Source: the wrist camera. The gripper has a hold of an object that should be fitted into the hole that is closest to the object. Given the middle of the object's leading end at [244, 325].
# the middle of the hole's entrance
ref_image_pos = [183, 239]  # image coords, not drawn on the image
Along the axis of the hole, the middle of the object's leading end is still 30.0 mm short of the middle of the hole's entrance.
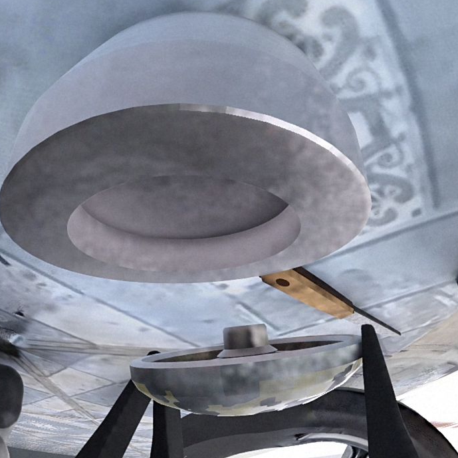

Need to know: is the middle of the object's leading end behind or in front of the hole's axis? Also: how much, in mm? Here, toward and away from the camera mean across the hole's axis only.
behind, 2.0 mm
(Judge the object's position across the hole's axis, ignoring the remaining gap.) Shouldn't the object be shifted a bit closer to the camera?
Yes
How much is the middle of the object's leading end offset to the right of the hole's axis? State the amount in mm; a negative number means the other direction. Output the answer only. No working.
19.3
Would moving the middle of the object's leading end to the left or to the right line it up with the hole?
left
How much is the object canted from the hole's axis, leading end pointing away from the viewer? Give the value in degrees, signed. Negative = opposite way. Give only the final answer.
-5.7
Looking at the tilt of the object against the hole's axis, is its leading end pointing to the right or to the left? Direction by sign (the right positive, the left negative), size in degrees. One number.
-3.7
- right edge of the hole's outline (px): [297, 237]
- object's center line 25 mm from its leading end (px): [252, 400]
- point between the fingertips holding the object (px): [251, 345]
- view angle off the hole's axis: 67.6°
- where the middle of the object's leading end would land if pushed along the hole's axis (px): [240, 239]
